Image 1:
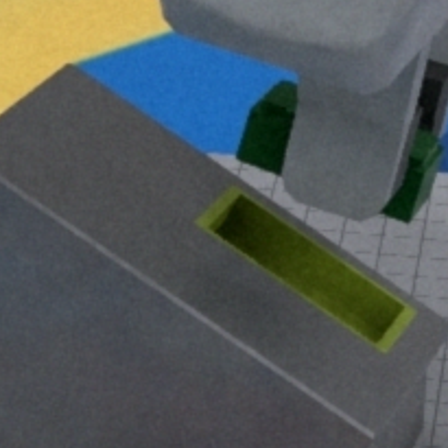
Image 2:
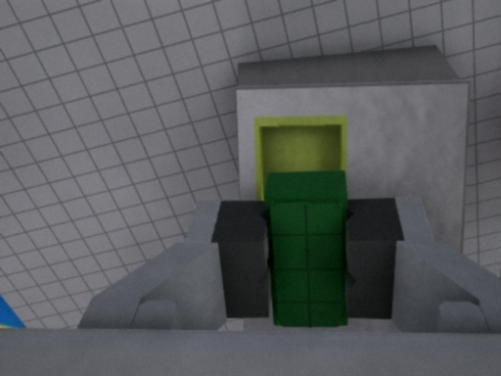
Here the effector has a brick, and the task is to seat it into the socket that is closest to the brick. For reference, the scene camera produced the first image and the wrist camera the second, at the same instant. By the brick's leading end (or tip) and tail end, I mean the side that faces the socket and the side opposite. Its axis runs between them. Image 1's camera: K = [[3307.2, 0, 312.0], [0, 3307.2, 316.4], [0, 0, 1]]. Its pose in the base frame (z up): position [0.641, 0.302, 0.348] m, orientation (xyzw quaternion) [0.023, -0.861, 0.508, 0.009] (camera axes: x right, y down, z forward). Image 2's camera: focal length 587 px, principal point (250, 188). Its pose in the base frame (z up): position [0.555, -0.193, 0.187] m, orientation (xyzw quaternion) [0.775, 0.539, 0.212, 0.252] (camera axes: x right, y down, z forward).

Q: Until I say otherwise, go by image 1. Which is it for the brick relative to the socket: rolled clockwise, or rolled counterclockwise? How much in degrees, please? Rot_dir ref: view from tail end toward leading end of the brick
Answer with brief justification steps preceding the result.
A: Across its leading end, its midline runs from (247, 146) to (419, 210)
Matched to the socket, that would run from (247, 145) to (418, 210)
So it's rolled about 1° counterclockwise
=> 1° counterclockwise
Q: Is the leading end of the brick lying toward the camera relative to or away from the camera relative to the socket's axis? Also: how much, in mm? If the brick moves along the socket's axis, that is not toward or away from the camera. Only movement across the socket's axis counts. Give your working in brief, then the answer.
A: Image 1: leading end at (332, 178), socket at (307, 267)
Image 2: leading end at (308, 238), socket at (301, 198)
Let g be the gap along the axis, d the offset away from image 1's camera, and s the offset to the right in image 1
s ≈ -4.7 mm
In image 1 it looks 15.2 mm out along the axis: 0.9 g + 0.43 d = 15.2
In image 2 it looks 2.0 mm across the axis (right is positive): -0.99 d - 0.13 s = 2.0
Solving: g = 17.6 mm, d = -1.4 mm
=> 1.4 mm toward
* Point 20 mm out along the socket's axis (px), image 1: (365, 179)
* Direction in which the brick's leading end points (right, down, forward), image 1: [-0.27, 0.87, 0.40]
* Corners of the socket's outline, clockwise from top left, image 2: (259, 126), (341, 124), (341, 268), (263, 267)
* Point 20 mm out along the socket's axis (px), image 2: (300, 220)
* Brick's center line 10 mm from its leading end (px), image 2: (308, 264)
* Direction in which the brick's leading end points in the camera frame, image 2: [0.10, -0.45, 0.89]
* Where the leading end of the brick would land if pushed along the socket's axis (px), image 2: (308, 216)
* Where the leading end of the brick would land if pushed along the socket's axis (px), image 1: (283, 255)
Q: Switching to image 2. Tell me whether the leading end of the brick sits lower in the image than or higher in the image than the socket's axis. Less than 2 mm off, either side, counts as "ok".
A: Lower
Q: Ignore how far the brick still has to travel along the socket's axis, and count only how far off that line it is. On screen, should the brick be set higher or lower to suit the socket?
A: higher
